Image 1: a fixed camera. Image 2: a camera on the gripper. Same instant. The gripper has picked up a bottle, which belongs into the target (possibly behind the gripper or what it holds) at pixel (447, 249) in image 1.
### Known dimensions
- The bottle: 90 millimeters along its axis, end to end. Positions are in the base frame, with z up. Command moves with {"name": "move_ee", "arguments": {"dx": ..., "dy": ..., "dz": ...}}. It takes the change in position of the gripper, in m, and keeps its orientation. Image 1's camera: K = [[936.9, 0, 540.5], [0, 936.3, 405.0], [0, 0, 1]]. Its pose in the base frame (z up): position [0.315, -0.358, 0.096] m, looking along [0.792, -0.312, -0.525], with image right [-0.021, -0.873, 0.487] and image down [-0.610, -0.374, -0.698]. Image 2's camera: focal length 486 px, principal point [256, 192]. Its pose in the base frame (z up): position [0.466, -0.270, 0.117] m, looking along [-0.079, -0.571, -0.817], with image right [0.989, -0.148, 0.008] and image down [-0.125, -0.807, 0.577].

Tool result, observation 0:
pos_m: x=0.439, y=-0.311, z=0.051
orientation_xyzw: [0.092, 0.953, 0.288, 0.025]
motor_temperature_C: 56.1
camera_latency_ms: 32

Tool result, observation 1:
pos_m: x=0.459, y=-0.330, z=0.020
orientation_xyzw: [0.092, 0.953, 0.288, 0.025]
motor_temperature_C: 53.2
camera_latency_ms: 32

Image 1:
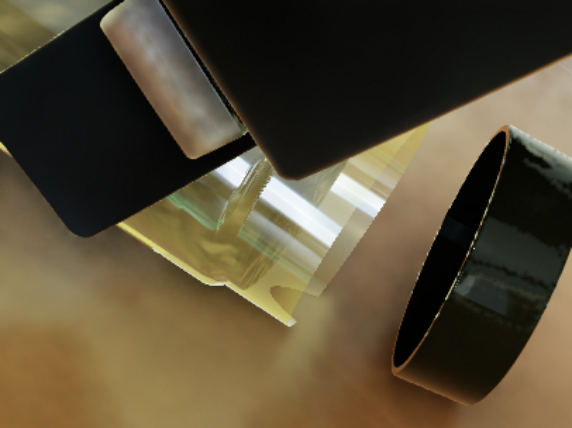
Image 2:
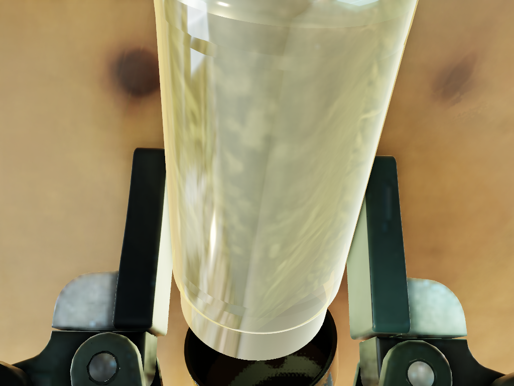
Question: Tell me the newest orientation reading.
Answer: [0.092, 0.953, 0.288, 0.025]

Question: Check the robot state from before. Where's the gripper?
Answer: x=0.459, y=-0.330, z=0.020
